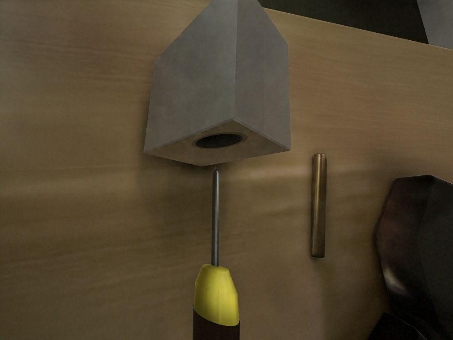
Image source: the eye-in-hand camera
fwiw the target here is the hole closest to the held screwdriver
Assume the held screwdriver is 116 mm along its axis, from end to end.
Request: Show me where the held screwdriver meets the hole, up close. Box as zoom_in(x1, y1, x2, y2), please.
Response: zoom_in(100, 70, 370, 340)
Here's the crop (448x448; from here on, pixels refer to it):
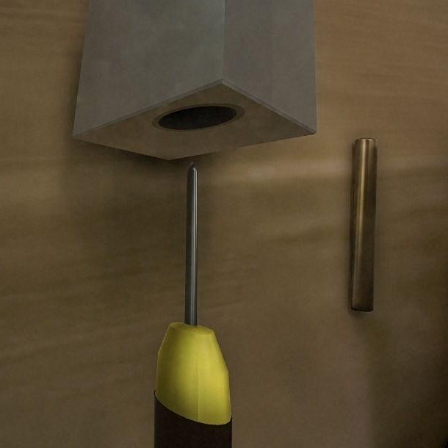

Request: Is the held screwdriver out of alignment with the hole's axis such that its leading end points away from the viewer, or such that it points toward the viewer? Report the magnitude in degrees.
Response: 10 degrees away

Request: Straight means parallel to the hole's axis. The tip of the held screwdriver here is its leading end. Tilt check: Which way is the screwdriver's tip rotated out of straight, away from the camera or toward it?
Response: The tip is rotated 10° away from the camera.

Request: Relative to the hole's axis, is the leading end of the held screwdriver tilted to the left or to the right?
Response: left
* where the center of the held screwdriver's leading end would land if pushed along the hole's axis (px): (194,115)
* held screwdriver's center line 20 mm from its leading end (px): (191,275)
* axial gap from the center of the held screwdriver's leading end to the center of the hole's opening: 0.88 cm
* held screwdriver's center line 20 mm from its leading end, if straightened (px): (186,274)

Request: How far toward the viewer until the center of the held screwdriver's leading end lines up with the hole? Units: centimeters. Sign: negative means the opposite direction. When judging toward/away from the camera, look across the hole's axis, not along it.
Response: -0.23

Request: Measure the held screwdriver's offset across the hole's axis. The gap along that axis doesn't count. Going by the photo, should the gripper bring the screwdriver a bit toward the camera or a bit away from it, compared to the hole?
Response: A bit away from the camera, 2.3 mm.
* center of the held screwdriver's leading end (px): (192,160)
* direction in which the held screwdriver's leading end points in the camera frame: [-0.01, -0.94, 0.35]
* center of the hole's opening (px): (195,119)
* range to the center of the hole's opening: 6.1 cm
